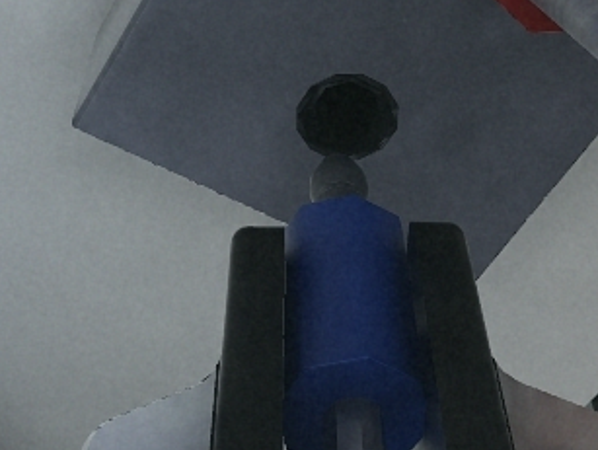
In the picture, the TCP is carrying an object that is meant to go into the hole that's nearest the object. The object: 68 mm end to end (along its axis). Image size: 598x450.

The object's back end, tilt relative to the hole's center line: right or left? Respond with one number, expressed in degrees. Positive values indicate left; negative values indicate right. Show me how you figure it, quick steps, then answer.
Leading end at (337, 166)
30 mm back along its center line: (346, 313)
If it were straight, that would be at (353, 313)
The difference has a component of 6.3 px left
At about 8.5 px/mm, that's 6.3 / 8.5 = 0.7 mm
Its back end leans asin(0.7 / 30) = 1° that way, so its leading end points right
Answer: 1
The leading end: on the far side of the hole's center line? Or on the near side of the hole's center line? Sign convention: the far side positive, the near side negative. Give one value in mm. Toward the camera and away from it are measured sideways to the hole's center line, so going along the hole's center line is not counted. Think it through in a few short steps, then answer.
Leading end at (337, 166), hole at (347, 117)
Gap along the axis ≈ 8.5 mm
Pushed straight in, it lands at (333, 134)
Its miss has a component of 14.5 px to the far side
Scale that way ≈ 5.69 px/mm
Offset = 14.5 / 5.69 = 2.5 mm
Answer: 2.5
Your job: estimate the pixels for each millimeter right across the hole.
6.8
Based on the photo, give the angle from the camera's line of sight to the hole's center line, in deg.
32°
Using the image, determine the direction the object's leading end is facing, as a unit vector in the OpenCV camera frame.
[0.01, -0.46, 0.89]
